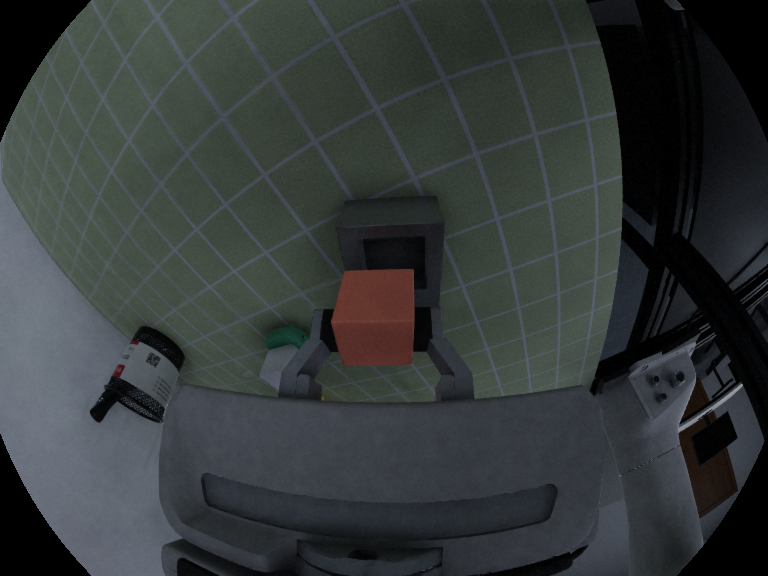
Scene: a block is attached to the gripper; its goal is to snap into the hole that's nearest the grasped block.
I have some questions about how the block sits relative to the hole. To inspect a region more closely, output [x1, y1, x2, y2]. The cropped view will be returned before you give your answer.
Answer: [280, 230, 470, 420]
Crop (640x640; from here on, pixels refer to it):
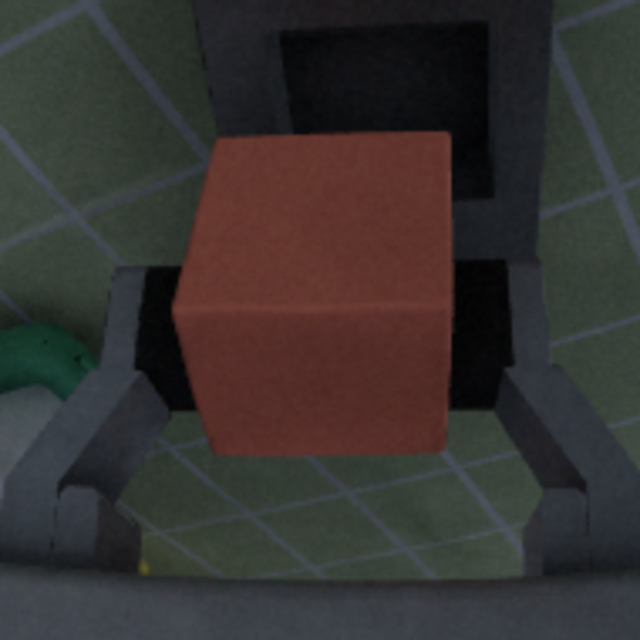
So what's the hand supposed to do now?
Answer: Shift the block 7.4 mm right and 6.3 mm closer to the camera. Then slide it straight in.
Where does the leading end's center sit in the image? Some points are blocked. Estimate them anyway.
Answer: [337, 217]
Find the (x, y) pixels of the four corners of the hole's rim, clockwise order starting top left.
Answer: [261, 31], [498, 20], [494, 199], [290, 207]
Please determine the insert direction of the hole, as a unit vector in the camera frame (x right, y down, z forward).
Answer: [0.03, -0.67, 0.74]
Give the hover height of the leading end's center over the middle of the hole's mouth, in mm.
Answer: 17.1 mm
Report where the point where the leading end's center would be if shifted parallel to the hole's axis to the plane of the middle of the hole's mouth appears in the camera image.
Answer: [341, 148]
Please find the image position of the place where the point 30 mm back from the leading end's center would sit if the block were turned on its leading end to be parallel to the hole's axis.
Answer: [329, 369]
